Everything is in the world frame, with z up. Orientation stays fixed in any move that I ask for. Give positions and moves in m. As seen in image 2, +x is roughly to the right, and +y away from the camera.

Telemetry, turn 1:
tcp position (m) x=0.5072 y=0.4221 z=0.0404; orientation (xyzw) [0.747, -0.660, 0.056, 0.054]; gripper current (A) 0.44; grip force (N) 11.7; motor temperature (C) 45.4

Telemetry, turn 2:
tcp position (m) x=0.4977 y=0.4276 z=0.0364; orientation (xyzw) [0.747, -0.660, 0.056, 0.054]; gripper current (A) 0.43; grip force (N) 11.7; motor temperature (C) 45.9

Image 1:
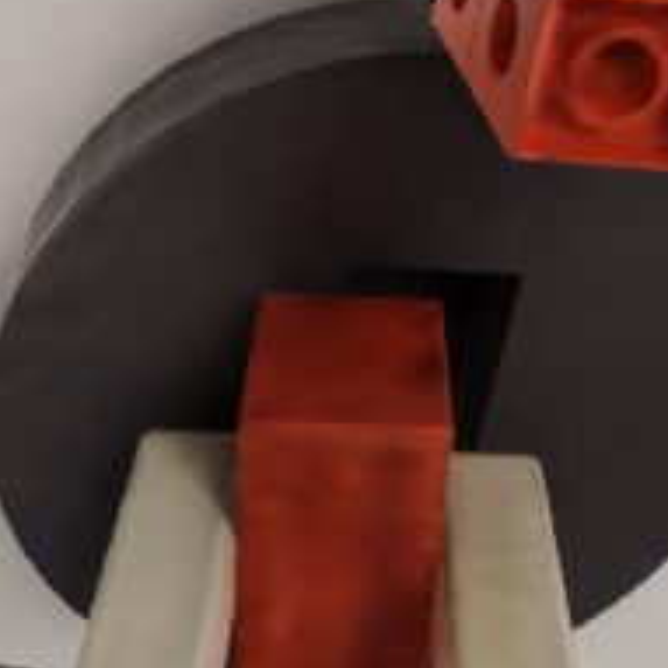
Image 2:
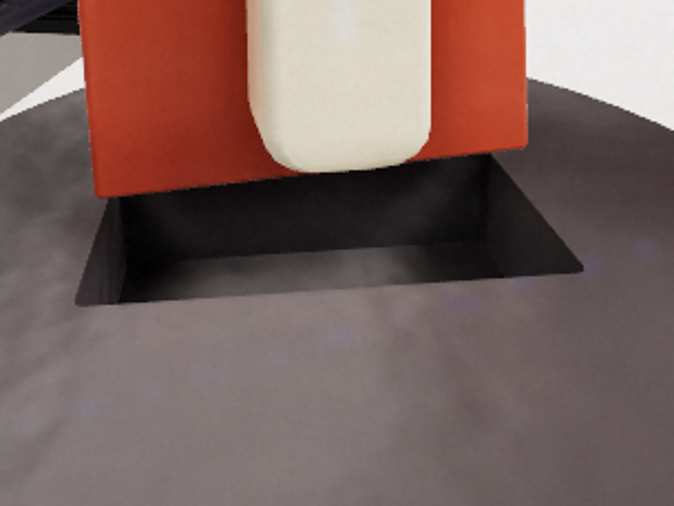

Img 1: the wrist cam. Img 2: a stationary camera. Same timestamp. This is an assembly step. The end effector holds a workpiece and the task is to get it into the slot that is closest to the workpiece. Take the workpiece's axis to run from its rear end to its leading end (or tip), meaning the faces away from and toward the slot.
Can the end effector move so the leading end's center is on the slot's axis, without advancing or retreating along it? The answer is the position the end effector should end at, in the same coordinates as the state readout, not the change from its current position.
x=0.4989 y=0.4162 z=0.0364
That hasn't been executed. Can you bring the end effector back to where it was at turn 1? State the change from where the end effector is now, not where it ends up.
x=0.0095 y=-0.0055 z=0.0040
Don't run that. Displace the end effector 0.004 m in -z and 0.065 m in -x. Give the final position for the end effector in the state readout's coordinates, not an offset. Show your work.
Now at x=0.4977 y=0.4276 z=0.0364
Move by x=-0.0650 y=0.0000 z=-0.0040
x: 0.4977 - 0.0650 = 0.4327
y: 0.4276 + 0.0000 = 0.4276
z: 0.0364 - 0.0040 = 0.0324
Answer: x=0.4327 y=0.4276 z=0.0324
